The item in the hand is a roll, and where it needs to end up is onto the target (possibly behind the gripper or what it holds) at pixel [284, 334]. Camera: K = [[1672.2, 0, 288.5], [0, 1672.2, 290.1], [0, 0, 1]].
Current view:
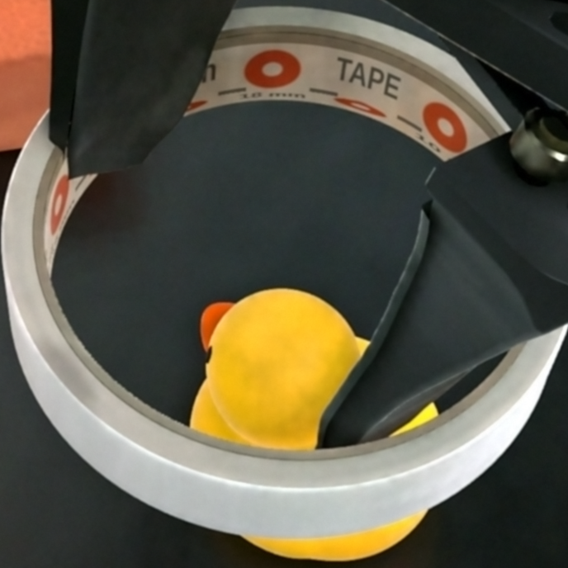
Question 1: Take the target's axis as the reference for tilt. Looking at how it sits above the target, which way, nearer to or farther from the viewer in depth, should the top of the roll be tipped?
Toward the viewer
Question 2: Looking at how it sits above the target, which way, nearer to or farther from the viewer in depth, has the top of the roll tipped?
Away from the viewer
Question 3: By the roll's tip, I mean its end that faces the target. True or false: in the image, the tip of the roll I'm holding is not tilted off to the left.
False
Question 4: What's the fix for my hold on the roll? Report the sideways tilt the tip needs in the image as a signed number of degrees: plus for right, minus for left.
3°
